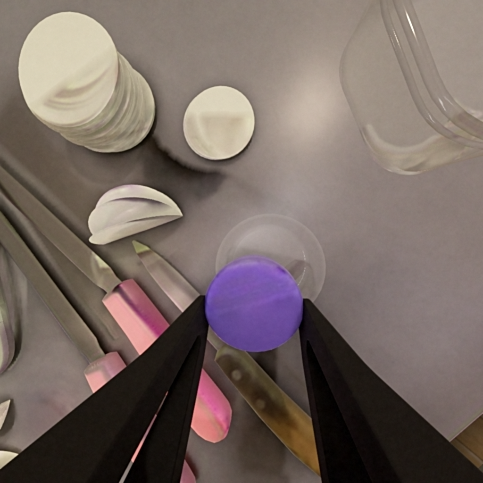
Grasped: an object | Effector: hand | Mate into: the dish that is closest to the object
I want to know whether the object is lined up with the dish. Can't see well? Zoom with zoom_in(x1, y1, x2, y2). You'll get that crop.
zoom_in(130, 140, 370, 380)
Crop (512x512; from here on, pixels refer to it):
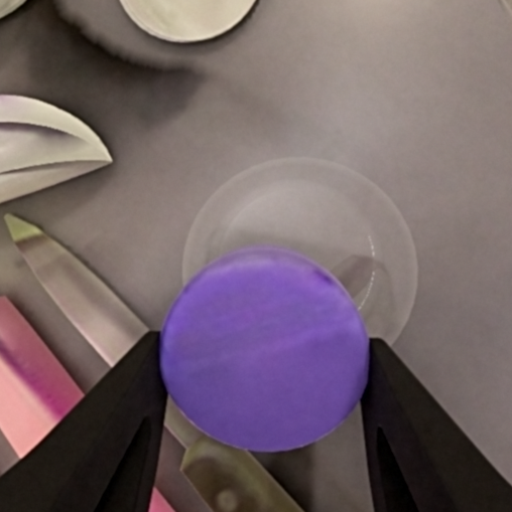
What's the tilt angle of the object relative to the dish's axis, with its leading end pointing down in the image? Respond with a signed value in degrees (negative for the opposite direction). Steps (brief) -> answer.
Leading end at (264, 321)
10 mm back along its center line: (263, 340)
If it were straight, that would be at (262, 337)
The difference has a component of 3.8 px down in the image
At about 4.66 px/mm, that's 3.8 / 4.66 = 0.8 mm
Its tail end leans asin(0.8 / 10) = 5° that way, so its leading end points up in the image
=> -5
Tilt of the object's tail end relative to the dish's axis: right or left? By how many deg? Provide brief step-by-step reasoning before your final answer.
Leading end at (264, 321)
10 mm back along its center line: (263, 340)
If it were straight, that would be at (262, 337)
The difference has a component of 0.2 px right
At about 4.78 px/mm, that's 0.2 / 4.78 = 0.0 mm
Its tail end leans asin(0.0 / 10) = 0° that way
=> 0°
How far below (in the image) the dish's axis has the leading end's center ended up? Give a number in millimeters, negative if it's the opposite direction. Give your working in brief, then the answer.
Leading end at (264, 321), dish at (297, 274)
Gap along the axis ≈ 10.9 mm
Pushed straight in, it lands at (265, 308)
Its miss has a component of 34.6 px down in the image
Scale that way ≈ 3.79 px/mm
Offset = 34.6 / 3.79 = 9.1 mm
=> 9.1
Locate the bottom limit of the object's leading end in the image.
(263, 395)
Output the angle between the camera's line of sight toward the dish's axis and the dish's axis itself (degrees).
12
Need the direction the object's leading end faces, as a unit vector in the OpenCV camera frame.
[0.08, -0.15, 0.99]
